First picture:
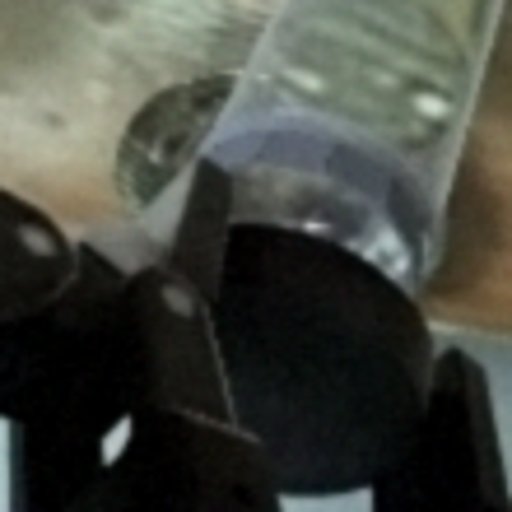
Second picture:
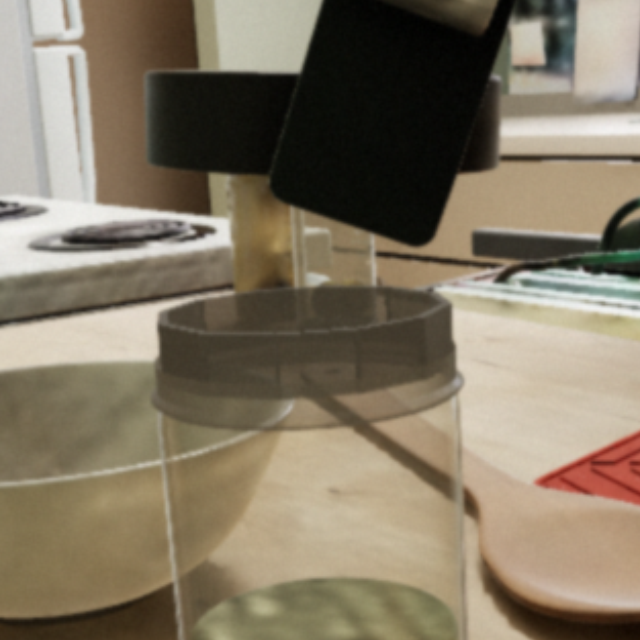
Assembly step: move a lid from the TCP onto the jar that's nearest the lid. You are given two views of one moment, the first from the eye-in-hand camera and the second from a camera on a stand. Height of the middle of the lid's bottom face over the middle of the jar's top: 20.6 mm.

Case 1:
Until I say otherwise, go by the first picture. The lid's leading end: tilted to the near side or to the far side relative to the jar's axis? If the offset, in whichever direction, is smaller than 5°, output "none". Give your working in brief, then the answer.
If it were straight, the lid would be seen about 54° from end-on
It's seen about 51° from end-on
Its rear end leans 54 - 51 = 3° to the near side, so its leading end points to the far side
Answer: none
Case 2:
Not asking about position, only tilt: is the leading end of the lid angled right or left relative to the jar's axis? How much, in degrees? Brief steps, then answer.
Leading end at (279, 338)
10 mm back along its center line: (263, 386)
If it were straight, that would be at (261, 388)
The difference has a component of 2.0 px right
At about 6.46 px/mm, that's 2.0 / 6.46 = 0.3 mm
Its rear end leans asin(0.3 / 10) = 2° that way, so its leading end points left
Answer: Left, 2°
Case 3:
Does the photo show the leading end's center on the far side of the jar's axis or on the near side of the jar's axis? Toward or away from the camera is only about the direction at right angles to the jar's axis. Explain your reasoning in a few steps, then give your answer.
The first picture: leading end at (279, 338), jar at (294, 253)
The second picture: leading end at (323, 163), jar at (303, 305)
Let g be the gap along the axis, d the offset away from the first picture's camera, and s the offset to the right in the first picture
s ≈ 2.6 mm
In the first picture it looks 13.5 mm out along the axis: 0.77 g + 0.64 d - 0.01 s = 13.5
In the second picture it looks 4.3 mm across the axis (right is positive): -0.95 d + 0.33 s = 4.3
Solving: g = 20.6 mm, d = -3.6 mm
Answer: Near side
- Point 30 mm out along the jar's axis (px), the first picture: (242, 391)
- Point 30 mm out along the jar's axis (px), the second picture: (288, 97)
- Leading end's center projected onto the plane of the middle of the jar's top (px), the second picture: (332, 305)
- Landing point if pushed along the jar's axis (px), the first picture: (313, 246)
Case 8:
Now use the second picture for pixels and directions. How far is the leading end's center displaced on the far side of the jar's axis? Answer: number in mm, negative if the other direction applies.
-1.2
